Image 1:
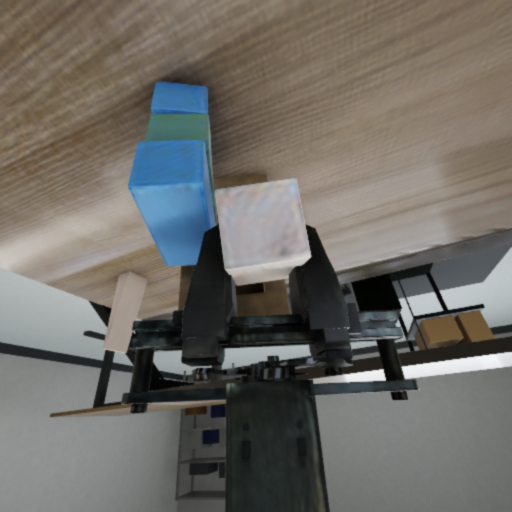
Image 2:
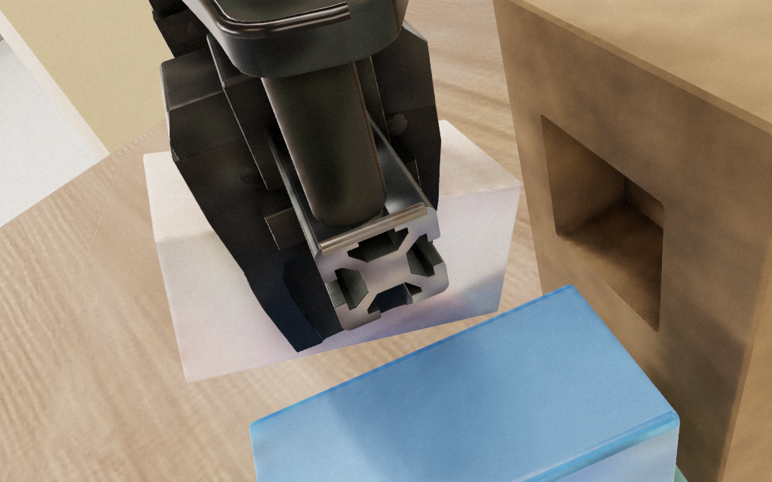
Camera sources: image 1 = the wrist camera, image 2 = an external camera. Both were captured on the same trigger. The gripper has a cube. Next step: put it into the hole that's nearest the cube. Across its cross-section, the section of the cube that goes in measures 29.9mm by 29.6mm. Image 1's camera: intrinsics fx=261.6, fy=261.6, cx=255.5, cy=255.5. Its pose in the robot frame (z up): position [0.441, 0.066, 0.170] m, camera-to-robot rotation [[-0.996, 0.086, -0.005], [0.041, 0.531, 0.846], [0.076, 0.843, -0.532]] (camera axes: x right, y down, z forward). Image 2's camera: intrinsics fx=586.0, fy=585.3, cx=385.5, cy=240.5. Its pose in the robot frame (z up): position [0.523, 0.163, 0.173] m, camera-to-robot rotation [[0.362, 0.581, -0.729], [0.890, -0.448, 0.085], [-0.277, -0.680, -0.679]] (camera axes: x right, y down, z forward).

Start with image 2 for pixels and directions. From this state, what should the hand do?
Swing the cube's rear end 14° toward the bottom of the picture and 16° away from the viewer, pivoting on its leading end. Roll it 2° clockwise, as seen from its rear end. Move the cube 13.0 mm toward the bottom of the picture and 8.0 mm toward the viewer. Then slide it straight in.

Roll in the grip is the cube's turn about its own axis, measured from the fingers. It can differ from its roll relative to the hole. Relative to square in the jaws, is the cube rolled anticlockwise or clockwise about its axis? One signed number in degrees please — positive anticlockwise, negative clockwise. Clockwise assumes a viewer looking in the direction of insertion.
+6

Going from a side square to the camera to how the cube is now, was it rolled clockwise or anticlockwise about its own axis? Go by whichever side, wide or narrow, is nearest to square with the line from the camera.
Clockwise
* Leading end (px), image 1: [258, 256]
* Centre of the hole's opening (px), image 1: [235, 270]
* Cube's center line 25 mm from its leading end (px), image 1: [258, 246]
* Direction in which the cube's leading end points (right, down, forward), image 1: [0.02, 0.19, 0.98]
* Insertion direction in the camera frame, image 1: [0.04, 0.53, 0.85]
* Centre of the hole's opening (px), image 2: [598, 222]
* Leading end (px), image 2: [471, 213]
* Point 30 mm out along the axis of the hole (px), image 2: [460, 293]
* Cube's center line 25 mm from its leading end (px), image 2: [356, 234]
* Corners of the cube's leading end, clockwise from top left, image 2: [446, 118], [523, 181], [498, 313], [434, 236]
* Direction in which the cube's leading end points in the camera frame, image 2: [0.93, -0.18, 0.33]
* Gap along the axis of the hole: 19.1 mm
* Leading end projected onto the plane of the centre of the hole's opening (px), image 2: [552, 172]
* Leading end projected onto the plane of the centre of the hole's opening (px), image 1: [259, 272]

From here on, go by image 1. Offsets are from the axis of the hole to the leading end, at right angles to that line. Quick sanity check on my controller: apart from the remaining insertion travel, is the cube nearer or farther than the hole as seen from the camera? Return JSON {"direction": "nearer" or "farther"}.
{"direction": "nearer"}
